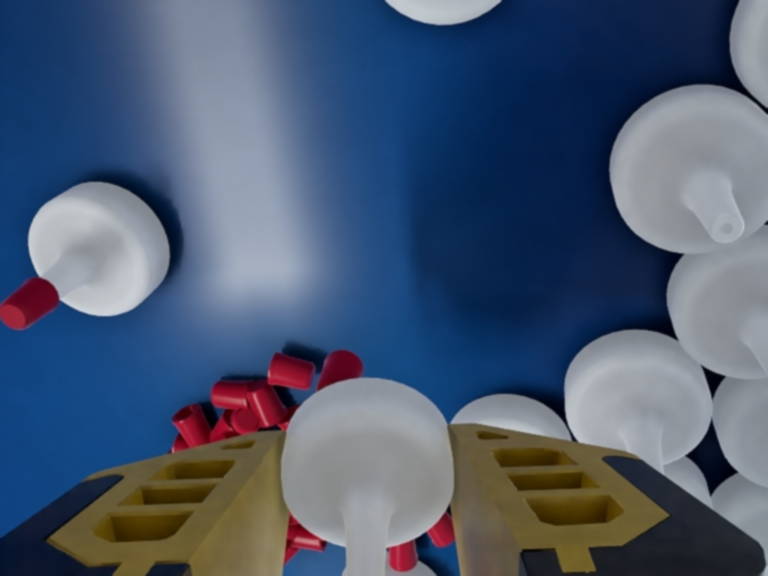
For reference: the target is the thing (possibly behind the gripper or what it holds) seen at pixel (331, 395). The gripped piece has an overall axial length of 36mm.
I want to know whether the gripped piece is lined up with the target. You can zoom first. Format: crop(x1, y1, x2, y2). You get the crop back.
crop(220, 316, 480, 576)
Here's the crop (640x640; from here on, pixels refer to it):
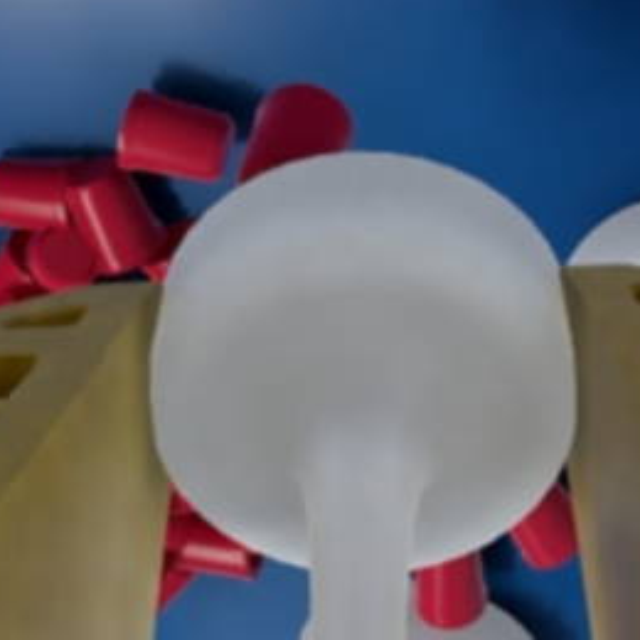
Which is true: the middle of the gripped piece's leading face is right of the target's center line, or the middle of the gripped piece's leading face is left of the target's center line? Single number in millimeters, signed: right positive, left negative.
10.4
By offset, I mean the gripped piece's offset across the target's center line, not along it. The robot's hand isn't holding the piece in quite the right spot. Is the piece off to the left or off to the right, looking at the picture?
It's off to the right.
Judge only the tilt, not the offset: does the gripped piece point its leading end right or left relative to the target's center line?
left
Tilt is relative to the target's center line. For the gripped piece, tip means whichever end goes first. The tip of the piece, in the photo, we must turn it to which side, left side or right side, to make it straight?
right
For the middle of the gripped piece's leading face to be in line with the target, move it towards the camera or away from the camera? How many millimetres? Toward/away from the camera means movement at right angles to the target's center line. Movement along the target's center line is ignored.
3.8 mm towards
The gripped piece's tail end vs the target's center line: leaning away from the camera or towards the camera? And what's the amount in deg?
4 deg towards
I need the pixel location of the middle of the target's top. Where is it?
[275, 194]
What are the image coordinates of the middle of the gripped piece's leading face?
[365, 323]
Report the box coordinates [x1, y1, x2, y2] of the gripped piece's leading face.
[160, 149, 570, 481]
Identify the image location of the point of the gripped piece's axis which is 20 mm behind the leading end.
[361, 506]
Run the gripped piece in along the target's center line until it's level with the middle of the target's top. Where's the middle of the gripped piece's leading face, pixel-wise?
[381, 276]
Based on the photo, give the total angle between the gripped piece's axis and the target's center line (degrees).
11
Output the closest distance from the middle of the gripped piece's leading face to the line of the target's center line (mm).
11.0
